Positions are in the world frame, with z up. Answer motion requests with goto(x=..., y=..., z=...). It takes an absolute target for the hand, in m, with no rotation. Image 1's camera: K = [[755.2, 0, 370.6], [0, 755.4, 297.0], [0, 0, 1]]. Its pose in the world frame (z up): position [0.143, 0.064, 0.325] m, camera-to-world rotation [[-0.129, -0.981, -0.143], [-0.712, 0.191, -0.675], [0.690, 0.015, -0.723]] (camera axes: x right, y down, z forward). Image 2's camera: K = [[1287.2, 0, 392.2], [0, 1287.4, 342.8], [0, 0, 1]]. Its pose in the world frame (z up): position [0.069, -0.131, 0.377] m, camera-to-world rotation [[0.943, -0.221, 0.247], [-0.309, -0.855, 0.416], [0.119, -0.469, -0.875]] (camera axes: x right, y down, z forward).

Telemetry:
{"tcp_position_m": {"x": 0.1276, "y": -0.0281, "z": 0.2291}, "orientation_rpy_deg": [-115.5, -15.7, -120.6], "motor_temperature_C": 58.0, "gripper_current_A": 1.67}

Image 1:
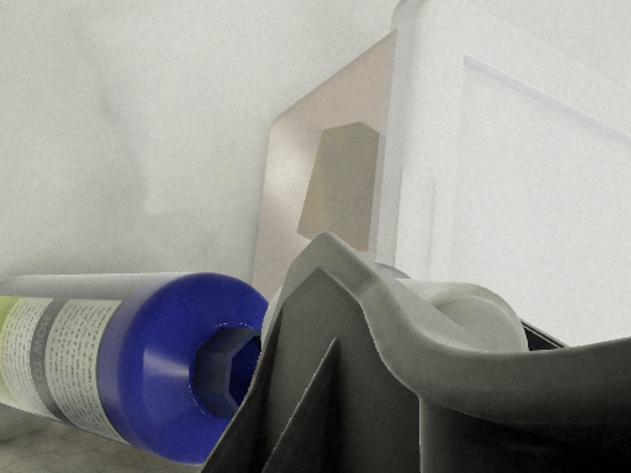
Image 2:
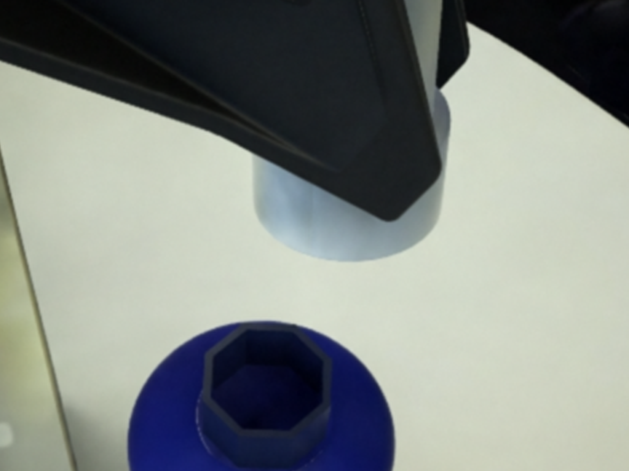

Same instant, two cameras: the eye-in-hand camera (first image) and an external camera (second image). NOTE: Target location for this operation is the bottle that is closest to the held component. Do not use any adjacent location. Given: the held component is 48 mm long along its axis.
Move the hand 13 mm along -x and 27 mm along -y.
goto(x=0.1146, y=-0.0551, z=0.2291)

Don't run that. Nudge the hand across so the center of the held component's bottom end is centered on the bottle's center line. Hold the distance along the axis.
goto(x=0.1137, y=-0.0369, z=0.2291)
